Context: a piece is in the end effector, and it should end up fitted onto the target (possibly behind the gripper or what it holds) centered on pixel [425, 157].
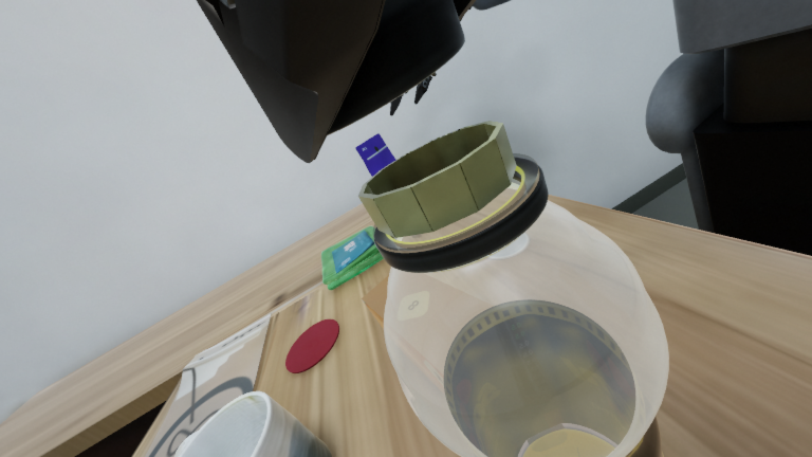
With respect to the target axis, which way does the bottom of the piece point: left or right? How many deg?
1.4° right
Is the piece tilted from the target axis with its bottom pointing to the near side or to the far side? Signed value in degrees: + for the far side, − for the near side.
10.8
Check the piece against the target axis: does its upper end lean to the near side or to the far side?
Near side
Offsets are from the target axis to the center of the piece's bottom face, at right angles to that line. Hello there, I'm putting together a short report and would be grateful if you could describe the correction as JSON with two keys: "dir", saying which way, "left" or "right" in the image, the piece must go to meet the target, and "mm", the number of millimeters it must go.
{"dir": "right", "mm": 3.5}
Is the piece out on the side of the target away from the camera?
Yes
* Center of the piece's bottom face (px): (376, 90)
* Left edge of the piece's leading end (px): (301, 136)
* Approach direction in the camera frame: [0.45, 0.80, 0.39]
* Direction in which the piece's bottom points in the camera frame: [0.45, 0.70, 0.55]
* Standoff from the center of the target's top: 17.2 mm
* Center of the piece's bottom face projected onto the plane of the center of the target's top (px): (410, 160)
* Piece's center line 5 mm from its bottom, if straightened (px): (365, 67)
